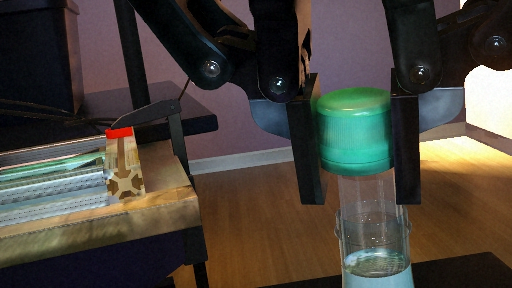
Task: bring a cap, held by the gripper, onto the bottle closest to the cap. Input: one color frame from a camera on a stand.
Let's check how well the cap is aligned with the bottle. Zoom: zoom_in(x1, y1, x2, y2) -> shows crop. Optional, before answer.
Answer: zoom_in(290, 90, 440, 240)
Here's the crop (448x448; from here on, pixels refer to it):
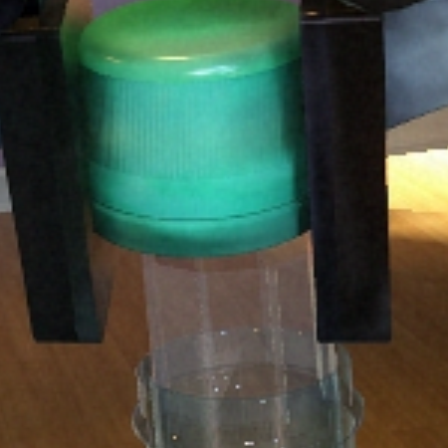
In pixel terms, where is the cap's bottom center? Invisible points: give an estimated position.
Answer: x=205, y=207
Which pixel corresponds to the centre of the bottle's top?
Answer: x=231, y=247
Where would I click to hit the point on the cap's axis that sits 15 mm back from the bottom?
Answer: x=197, y=74
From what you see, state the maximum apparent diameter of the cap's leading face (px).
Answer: 245 px
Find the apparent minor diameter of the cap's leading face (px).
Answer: 98 px
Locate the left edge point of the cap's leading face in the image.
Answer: x=84, y=214
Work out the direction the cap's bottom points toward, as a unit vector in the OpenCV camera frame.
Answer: [0.12, 0.92, 0.36]
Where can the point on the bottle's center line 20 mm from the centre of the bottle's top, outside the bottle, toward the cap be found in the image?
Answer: x=215, y=66
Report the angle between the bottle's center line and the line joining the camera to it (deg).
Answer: 73°
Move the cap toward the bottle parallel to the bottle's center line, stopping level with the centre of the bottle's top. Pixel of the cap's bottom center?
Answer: x=209, y=257
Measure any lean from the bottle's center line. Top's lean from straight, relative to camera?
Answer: 8° toward the camera.
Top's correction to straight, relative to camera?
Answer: 8° away from the camera.
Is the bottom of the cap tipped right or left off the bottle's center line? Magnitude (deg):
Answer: Left, 2°
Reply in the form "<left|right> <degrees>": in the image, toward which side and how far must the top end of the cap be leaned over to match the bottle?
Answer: left 2
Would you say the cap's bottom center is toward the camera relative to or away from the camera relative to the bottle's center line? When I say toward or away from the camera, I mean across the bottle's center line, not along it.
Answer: Toward
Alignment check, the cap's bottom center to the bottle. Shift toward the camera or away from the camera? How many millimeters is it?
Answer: Away, 3 mm
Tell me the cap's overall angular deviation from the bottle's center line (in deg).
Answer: 9°
